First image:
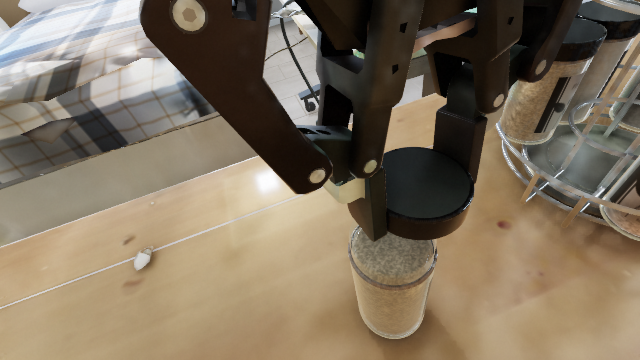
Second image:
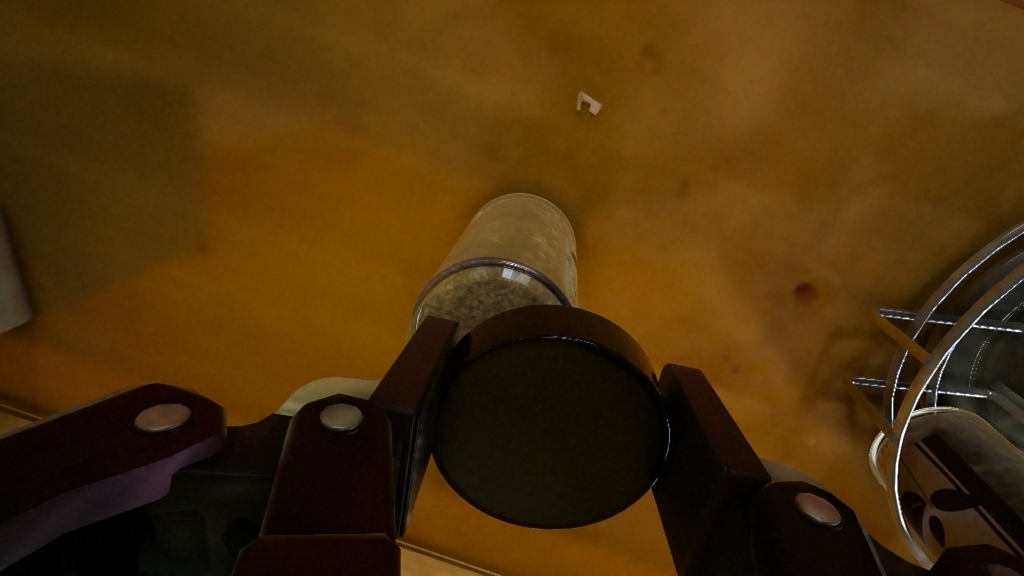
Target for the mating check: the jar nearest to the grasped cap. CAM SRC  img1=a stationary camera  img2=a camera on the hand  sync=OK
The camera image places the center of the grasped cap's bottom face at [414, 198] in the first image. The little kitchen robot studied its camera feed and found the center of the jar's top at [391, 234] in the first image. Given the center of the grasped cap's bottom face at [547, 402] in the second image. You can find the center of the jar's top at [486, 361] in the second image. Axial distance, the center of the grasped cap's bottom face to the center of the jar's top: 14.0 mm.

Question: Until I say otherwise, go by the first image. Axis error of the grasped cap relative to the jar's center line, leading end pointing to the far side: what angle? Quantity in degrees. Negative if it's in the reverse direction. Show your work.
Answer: Leading end at [414, 198]
10 mm back along its center line: [416, 183]
If it were straight, that would be at [415, 183]
The difference has a component of 0.5 px to the far side
At about 1.73 px/mm, that's 0.5 / 1.73 = 0.3 mm
Its back end leans asin(0.3 / 10) = 2° that way, so its leading end points to the near side
=> -2

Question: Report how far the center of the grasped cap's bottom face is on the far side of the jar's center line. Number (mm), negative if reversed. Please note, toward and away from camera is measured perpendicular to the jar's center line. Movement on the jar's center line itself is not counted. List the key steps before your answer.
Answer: The first image: leading end at [414, 198], jar at [391, 234]
The second image: leading end at [547, 402], jar at [486, 361]
Let g be the gap along the axis, d the offset away from the first image's camera, and s the offset to the right in the first image
s ≈ 9.2 mm
In the first image it looks 16.8 mm out along the axis: 0.53 g + 0.84 d - 0.05 s = 16.8
In the second image it looks 4.3 mm out along the axis: 0.54 g - 0.68 d + 0.5 s = 4.3
Solving: g = 14.1 mm, d = 11.6 mm
=> 11.6

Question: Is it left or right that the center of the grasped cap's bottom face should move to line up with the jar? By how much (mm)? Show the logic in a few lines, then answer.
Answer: Leading end at [414, 198], jar at [391, 234]
Gap along the axis ≈ 14.0 mm
Pushed straight on, it lands at [412, 216]
Its miss has a component of 20.0 px right
Scale that way ≈ 2.17 px/mm
Offset = 20.0 / 2.17 = 9.2 mm
=> left, 9.2 mm

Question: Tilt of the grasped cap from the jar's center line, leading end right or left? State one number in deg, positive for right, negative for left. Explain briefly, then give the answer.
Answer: Leading end at [414, 198]
10 mm back along its center line: [416, 183]
If it were straight, that would be at [415, 183]
The difference has a component of 0.9 px right
At about 2.45 px/mm, that's 0.9 / 2.45 = 0.4 mm
Its back end leans asin(0.4 / 10) = 2° that way, so its leading end points left
=> -2
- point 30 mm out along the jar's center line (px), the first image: [391, 193]
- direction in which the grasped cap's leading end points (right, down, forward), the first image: [0.12, 0.70, 0.71]
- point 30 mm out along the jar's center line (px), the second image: [460, 449]
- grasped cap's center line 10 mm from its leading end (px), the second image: [547, 434]
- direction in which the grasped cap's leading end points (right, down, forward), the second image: [0.06, -0.40, 0.91]
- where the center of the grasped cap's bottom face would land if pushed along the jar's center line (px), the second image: [550, 365]

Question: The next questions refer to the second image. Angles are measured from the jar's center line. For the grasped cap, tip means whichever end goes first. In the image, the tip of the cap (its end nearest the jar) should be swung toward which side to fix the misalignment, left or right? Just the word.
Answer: right

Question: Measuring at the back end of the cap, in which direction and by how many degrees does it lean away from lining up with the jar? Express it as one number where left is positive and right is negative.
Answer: -3°
